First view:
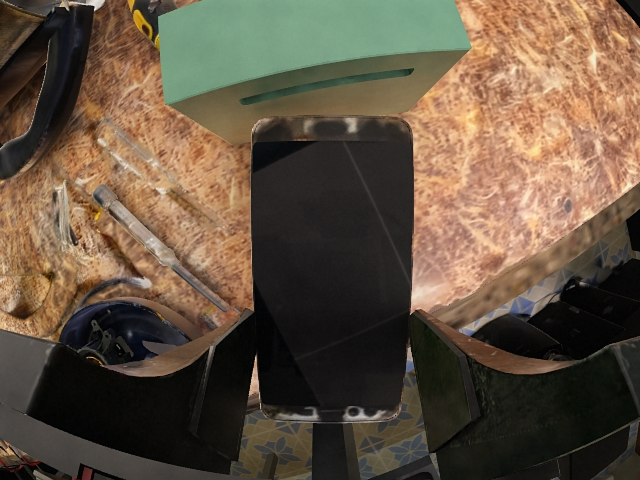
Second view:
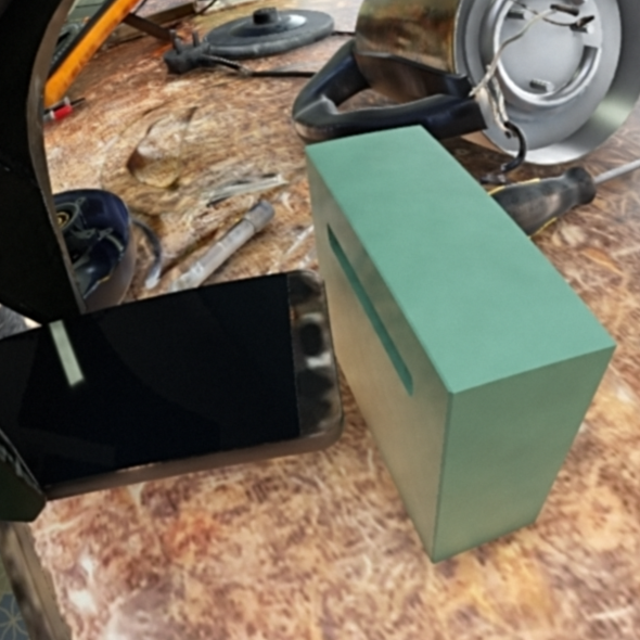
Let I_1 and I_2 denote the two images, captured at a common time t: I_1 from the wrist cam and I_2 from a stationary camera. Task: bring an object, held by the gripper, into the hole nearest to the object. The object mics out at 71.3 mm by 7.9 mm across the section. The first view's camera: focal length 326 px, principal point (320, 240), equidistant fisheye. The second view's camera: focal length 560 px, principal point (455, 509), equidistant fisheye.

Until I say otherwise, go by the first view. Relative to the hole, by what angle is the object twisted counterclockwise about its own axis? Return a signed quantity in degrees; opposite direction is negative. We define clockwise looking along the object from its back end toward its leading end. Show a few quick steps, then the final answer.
Across its leading end, its midline runs from (260, 118) to (403, 118)
Matched to the hole, that would run from (260, 118) to (402, 119)
So it's rolled about 1° counterclockwise
So: 1
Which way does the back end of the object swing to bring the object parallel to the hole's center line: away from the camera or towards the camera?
away
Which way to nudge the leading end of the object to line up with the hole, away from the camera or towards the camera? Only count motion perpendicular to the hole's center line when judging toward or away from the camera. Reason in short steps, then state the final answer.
The first view: leading end at (332, 116), hole at (327, 83)
The second view: leading end at (333, 345), hole at (363, 298)
Let g be the gap along the axis, d the offset away from the first view's camera, and s the offset to the right in the first view
s ≈ -1.3 mm
In the first view it looks 15.0 mm out along the axis: 0.94 g + 0.34 d = 15.0
In the second view it looks 11.0 mm across the axis (down is positive): 0.79 d + 0.62 s = 11.0
Solving: g = 10.6 mm, d = 14.9 mm
So: towards
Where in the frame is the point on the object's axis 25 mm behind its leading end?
(332, 171)
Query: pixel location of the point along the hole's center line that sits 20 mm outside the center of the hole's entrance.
(338, 129)
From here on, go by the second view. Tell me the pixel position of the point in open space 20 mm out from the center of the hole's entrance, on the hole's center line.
(295, 319)
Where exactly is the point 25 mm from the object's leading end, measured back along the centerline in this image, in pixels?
(251, 358)
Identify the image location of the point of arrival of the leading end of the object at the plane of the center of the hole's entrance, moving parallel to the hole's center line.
(366, 335)
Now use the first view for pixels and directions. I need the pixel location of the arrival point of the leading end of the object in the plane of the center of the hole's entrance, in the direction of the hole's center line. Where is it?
(327, 95)
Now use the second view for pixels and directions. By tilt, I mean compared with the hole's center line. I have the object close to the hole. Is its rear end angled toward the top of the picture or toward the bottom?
Top
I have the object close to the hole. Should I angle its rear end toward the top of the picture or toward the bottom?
Bottom
